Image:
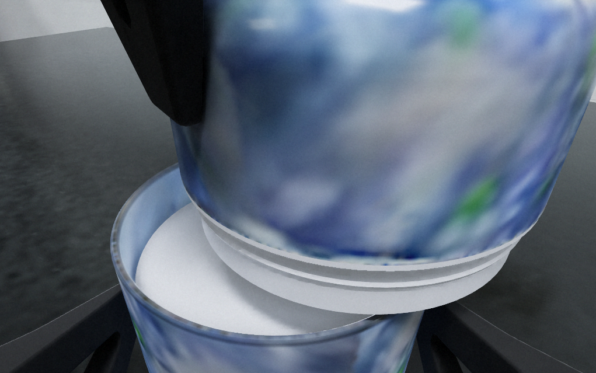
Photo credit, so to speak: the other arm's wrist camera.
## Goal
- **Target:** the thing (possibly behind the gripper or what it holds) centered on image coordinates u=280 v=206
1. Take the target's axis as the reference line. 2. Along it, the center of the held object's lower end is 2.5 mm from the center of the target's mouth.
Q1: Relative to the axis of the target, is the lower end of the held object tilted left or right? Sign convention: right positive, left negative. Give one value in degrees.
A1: 1
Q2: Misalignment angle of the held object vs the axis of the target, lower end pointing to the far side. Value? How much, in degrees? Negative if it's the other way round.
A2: 0
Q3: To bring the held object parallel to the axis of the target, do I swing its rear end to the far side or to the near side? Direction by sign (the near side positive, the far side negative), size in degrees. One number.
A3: 0
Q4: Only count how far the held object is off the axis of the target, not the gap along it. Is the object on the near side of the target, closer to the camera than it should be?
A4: No
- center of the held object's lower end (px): (349, 198)
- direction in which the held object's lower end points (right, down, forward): [0.00, 0.85, 0.52]
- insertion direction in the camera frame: [-0.02, 0.85, 0.52]
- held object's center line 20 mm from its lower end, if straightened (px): (357, 132)
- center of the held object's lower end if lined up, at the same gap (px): (280, 199)
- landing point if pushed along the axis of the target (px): (349, 205)
